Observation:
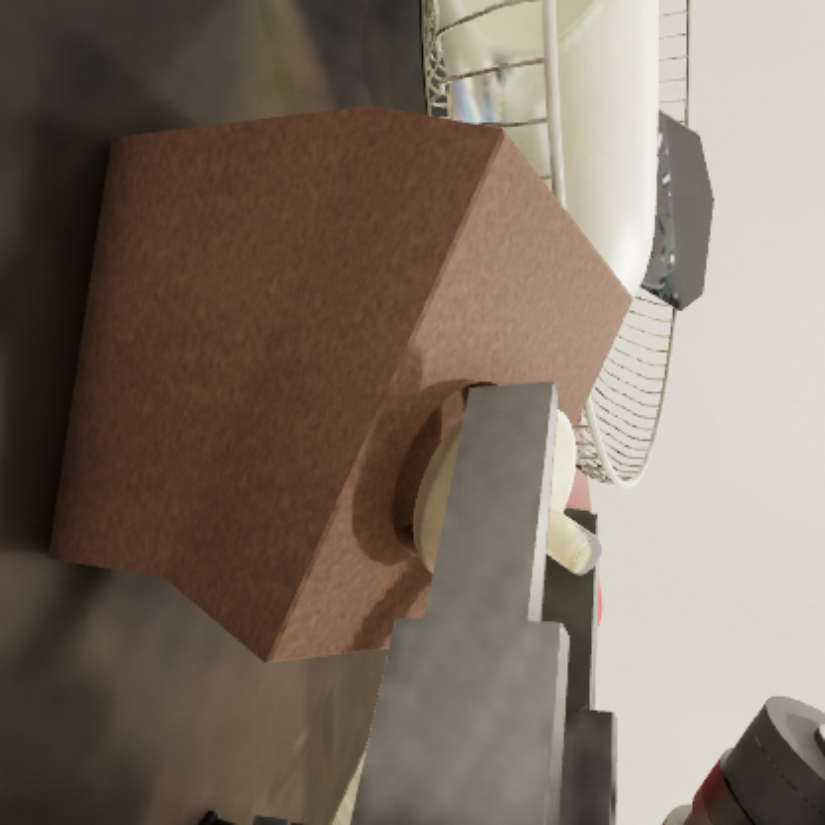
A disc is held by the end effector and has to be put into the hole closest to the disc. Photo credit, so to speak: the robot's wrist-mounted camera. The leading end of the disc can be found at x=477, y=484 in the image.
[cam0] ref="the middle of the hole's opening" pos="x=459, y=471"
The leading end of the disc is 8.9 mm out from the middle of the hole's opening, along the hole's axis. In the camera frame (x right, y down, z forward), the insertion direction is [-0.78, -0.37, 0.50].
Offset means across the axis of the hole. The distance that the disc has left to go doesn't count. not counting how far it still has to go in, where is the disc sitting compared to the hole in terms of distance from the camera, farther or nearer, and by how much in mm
nearer, 5.8 mm
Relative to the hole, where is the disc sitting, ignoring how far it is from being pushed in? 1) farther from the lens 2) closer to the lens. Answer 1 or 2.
2
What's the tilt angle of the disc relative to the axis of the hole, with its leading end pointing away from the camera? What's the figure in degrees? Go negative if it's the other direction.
1
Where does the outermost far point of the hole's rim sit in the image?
x=498, y=491
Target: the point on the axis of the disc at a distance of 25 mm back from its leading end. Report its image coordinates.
x=579, y=533
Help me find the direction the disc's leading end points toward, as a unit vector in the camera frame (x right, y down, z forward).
[-0.78, -0.35, 0.51]
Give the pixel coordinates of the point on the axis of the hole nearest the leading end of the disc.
x=490, y=487
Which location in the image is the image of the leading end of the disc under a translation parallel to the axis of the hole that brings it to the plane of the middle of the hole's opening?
x=445, y=467
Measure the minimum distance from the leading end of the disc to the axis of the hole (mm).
5.8 mm
